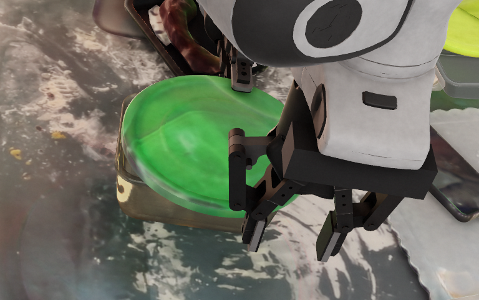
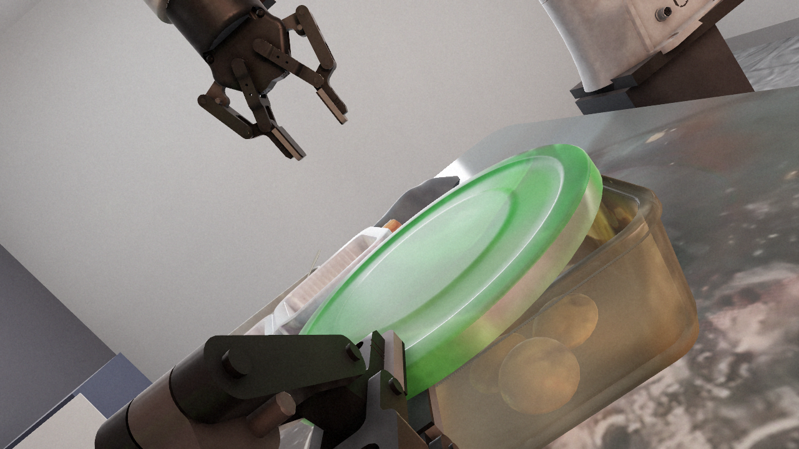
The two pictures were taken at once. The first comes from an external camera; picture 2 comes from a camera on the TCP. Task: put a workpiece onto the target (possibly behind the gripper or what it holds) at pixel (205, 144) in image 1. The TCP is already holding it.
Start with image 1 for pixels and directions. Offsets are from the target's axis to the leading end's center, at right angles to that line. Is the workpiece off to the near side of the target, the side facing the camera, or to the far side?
near
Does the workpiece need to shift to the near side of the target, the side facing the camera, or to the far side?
far
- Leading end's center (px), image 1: x=218, y=145
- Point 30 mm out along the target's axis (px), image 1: x=211, y=123
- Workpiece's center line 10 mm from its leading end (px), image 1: x=220, y=137
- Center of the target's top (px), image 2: x=459, y=279
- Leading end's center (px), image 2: x=430, y=272
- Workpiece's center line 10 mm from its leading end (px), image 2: x=419, y=258
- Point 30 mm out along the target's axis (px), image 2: x=424, y=236
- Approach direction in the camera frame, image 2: [0.62, 0.76, 0.18]
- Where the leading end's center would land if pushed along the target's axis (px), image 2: x=441, y=285
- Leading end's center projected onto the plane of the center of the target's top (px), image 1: x=216, y=151
